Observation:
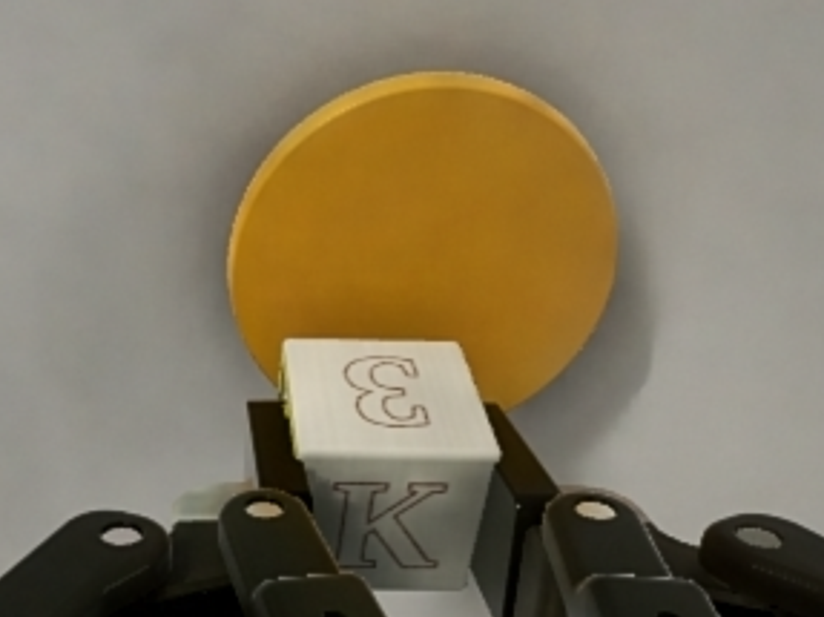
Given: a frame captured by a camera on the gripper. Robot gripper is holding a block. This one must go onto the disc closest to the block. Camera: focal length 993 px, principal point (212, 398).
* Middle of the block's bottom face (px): (360, 407)
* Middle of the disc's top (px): (422, 280)
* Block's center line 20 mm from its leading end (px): (377, 482)
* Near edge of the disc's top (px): (374, 94)
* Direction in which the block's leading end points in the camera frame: [-0.02, -0.60, 0.80]
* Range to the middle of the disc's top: 18.9 cm
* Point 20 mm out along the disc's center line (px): (443, 332)
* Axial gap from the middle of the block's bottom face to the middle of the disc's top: 18 mm
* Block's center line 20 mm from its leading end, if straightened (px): (375, 475)
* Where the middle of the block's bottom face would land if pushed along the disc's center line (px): (349, 356)

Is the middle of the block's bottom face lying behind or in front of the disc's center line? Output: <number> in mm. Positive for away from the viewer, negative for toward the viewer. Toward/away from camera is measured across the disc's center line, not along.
11

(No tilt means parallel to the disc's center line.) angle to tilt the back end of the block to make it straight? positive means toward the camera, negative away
+4.5°

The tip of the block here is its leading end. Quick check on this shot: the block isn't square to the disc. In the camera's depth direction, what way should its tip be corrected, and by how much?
Away from the camera, 4.5°

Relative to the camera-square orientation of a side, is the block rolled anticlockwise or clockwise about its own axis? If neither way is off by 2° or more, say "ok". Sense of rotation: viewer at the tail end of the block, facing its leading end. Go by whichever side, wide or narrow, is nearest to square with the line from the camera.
Clockwise
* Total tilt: 4.6°
